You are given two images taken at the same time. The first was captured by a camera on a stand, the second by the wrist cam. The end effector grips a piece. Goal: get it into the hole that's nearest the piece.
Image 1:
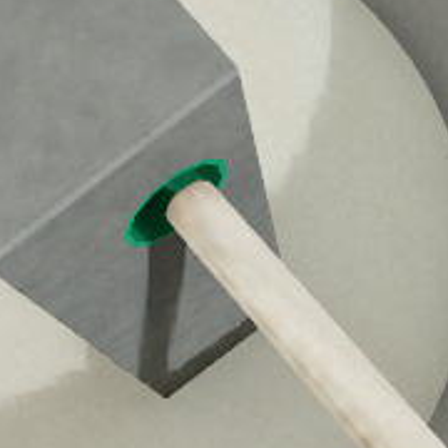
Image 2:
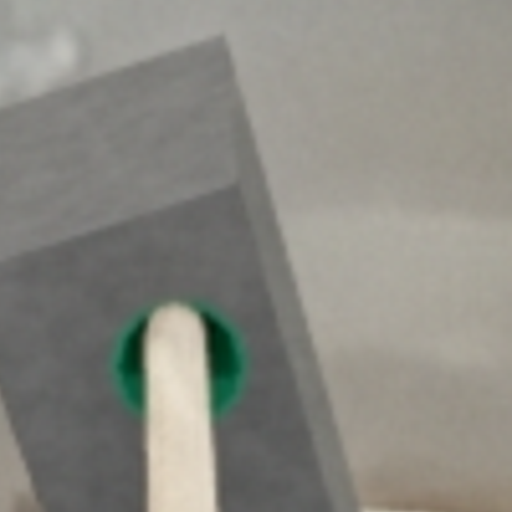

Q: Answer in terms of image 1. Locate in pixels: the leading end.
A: (185, 197)

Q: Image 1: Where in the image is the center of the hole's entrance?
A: (176, 204)

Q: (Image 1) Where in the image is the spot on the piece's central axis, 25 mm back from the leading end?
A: (369, 410)

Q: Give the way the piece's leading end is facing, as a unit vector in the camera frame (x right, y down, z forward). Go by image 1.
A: [-0.57, -0.72, 0.39]

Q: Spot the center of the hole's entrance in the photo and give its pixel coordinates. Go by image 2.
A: (179, 366)

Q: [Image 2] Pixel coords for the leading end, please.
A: (175, 330)

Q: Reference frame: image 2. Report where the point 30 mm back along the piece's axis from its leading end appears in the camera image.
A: (178, 443)

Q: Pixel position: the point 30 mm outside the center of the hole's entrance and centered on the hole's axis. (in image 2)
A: (184, 509)

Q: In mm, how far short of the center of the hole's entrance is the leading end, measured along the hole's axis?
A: 2 mm

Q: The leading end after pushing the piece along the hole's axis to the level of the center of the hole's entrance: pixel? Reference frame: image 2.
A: (174, 323)

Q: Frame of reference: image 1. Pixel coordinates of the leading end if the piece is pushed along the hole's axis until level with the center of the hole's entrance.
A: (175, 185)

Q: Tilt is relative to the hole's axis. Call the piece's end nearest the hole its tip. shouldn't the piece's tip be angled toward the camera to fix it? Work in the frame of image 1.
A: yes

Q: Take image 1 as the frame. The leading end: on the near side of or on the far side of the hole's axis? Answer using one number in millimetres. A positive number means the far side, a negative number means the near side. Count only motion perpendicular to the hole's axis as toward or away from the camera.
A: -4

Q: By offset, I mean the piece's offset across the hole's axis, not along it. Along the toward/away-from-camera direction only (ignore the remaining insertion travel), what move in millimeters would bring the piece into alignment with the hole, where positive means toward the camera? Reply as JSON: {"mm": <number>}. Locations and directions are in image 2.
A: {"mm": -4}

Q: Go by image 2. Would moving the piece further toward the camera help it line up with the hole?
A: No
